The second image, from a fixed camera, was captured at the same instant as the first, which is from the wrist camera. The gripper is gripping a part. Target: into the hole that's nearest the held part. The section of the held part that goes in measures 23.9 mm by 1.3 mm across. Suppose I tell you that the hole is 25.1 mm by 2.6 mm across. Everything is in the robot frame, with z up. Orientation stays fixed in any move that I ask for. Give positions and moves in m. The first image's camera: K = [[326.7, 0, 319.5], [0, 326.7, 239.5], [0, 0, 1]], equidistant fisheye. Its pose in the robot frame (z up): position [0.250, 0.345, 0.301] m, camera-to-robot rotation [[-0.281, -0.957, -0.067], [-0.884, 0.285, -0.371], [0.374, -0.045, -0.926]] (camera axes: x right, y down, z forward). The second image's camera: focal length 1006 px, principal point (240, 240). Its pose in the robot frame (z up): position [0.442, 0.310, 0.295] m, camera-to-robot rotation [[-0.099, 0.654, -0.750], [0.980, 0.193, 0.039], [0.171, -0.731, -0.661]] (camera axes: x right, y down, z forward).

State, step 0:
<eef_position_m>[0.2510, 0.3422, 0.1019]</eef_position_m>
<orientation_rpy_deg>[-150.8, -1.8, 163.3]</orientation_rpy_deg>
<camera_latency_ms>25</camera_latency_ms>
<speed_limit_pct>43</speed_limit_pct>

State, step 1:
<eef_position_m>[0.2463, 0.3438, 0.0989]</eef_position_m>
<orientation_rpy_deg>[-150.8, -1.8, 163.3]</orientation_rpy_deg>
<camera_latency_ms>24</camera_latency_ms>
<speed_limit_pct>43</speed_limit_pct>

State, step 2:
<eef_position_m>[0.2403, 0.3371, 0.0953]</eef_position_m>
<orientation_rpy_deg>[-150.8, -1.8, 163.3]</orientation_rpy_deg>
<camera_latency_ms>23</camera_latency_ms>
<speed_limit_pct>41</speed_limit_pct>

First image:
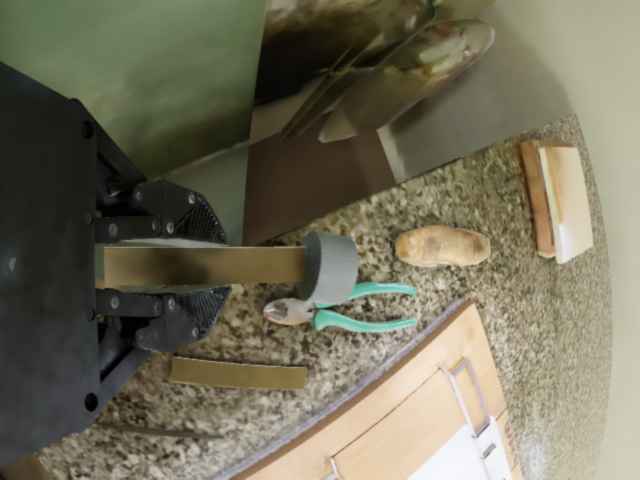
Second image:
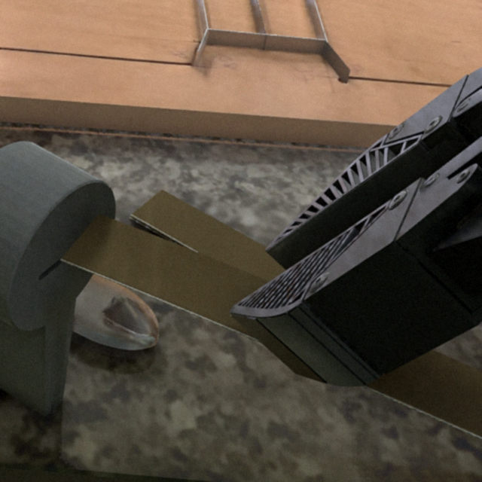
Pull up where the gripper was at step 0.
[0.2510, 0.3422, 0.1019]
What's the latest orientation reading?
[-150.8, -1.8, 163.3]
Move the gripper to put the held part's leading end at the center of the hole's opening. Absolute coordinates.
[0.2372, 0.3325, 0.0827]
